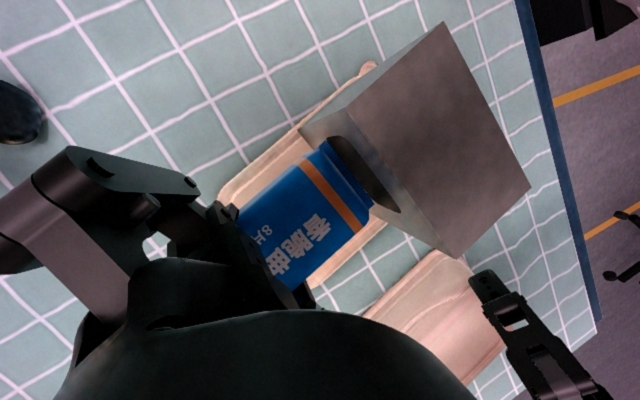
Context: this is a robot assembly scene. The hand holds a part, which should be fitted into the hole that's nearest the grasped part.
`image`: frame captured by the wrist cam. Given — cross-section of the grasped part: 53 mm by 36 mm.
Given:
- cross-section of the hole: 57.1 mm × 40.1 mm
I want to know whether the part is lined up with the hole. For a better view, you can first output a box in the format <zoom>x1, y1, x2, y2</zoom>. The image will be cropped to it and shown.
<zoom>230, 100, 450, 320</zoom>
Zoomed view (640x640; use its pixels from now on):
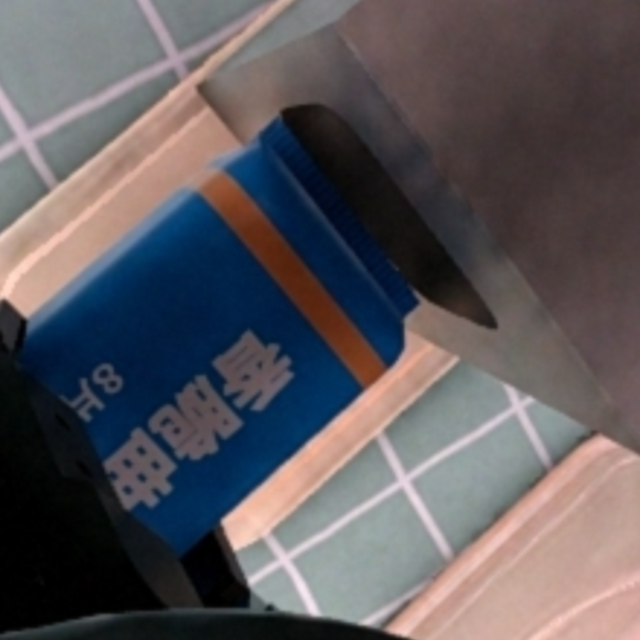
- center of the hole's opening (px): [384, 217]
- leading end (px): [352, 213]
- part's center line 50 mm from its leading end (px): [171, 372]
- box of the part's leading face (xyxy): [283, 124, 416, 296]
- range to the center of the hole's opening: 15.7 cm
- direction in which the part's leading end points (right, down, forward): [0.75, -0.66, 0.07]
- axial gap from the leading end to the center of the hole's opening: 3 mm
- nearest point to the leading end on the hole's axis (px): [372, 227]
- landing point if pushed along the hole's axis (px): [363, 203]
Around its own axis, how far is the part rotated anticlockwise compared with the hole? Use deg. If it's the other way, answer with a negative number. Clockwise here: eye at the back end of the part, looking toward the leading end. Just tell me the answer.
1
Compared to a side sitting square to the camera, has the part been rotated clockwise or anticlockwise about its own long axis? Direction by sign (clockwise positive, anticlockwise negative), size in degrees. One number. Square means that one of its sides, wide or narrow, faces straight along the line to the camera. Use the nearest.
16
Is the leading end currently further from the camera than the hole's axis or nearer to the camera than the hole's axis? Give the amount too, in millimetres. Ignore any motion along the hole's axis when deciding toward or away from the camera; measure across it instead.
Hard to tell from this view: somewhere between 2 mm further and 12 mm further. I'd look again from closer, or from another side.
